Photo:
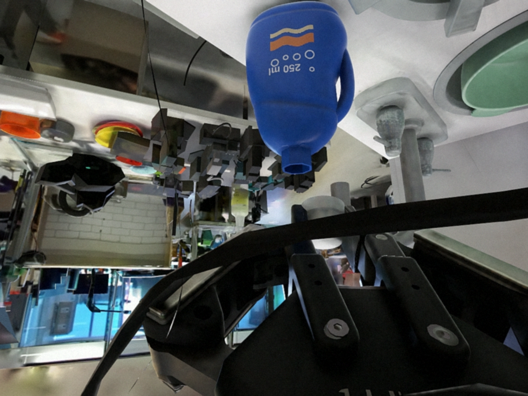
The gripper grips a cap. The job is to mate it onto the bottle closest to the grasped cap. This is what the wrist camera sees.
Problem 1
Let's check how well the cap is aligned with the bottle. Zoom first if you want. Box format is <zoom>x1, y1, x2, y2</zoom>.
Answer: <zoom>220, 140, 380, 300</zoom>
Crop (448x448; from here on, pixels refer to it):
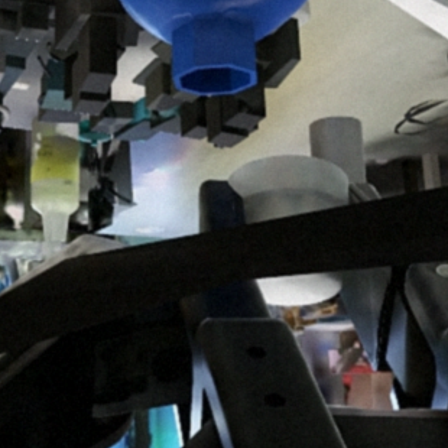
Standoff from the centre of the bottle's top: 26 mm
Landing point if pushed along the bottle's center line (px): (279, 66)
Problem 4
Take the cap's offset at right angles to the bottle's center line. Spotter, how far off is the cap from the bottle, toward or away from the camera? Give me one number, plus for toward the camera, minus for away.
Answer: +6 mm
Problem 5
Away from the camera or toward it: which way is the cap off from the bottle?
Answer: toward
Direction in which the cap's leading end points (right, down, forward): [0.05, -0.86, 0.50]
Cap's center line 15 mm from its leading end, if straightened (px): (290, 255)
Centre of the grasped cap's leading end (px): (286, 183)
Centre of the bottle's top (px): (215, 80)
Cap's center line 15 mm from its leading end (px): (290, 249)
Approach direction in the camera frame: [0.00, -0.97, 0.26]
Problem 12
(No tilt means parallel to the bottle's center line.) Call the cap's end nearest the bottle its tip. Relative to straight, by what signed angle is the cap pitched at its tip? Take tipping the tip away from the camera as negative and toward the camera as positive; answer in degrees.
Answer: -15°
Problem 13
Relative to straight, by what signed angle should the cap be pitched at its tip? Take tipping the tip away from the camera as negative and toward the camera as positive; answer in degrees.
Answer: +15°
